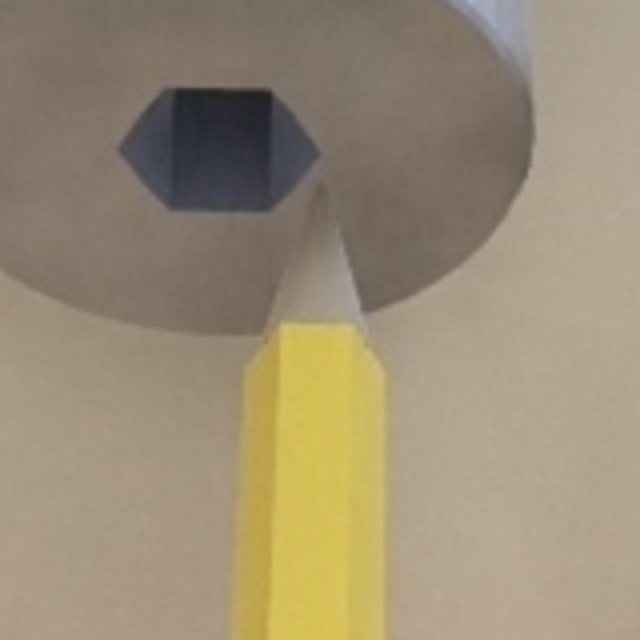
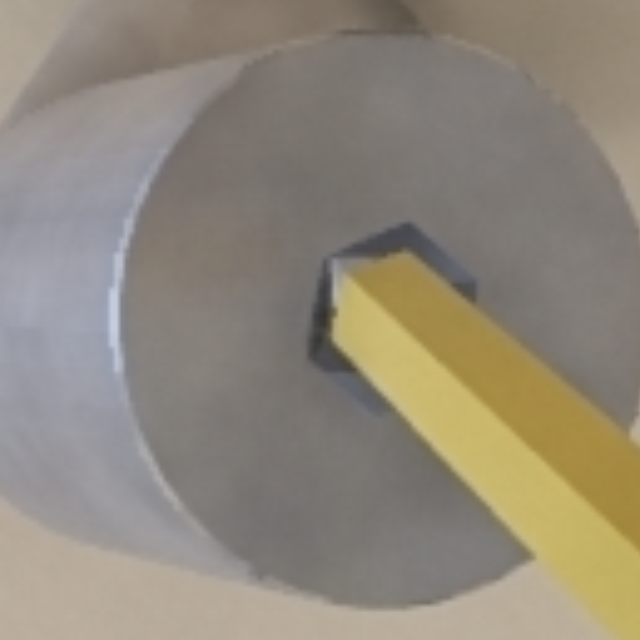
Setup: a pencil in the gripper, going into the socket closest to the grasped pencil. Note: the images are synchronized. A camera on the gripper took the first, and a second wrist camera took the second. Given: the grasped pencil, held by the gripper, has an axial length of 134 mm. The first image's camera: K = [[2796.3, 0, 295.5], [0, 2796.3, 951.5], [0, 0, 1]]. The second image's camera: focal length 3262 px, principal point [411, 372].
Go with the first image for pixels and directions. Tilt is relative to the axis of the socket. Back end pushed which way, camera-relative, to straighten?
Away from the camera.

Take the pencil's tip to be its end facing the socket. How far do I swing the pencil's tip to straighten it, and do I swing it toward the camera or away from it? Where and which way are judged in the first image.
14°, toward the camera

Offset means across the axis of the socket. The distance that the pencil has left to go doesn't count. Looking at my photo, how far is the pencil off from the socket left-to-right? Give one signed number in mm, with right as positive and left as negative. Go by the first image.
+6.1 mm

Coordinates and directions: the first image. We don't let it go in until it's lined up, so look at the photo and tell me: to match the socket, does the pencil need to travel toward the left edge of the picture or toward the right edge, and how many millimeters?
Toward the left edge, 6.1 mm
